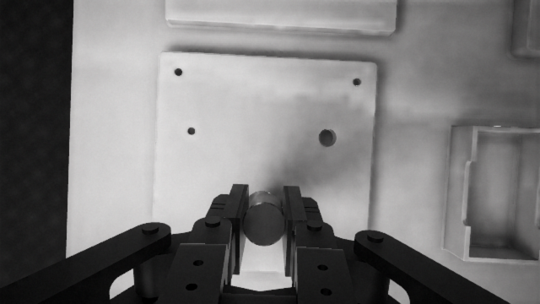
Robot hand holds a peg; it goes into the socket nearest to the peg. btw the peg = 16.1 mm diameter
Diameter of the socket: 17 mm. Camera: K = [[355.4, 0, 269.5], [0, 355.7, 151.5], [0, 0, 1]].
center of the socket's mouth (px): [261, 207]
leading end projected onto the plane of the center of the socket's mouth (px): [265, 207]
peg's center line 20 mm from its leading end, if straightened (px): [265, 217]
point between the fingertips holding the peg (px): [264, 212]
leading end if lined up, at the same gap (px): [261, 209]
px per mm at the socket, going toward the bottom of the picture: 1.9
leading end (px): [265, 208]

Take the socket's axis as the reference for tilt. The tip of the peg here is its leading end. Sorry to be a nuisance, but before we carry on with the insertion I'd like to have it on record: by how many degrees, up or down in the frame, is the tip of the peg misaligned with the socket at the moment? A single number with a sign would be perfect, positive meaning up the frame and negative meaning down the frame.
-5°

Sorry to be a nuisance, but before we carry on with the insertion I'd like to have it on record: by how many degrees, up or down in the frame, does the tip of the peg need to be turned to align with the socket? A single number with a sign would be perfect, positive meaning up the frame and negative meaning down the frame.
+5°
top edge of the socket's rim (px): [261, 191]
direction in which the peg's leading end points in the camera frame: [0.00, 0.04, 1.00]
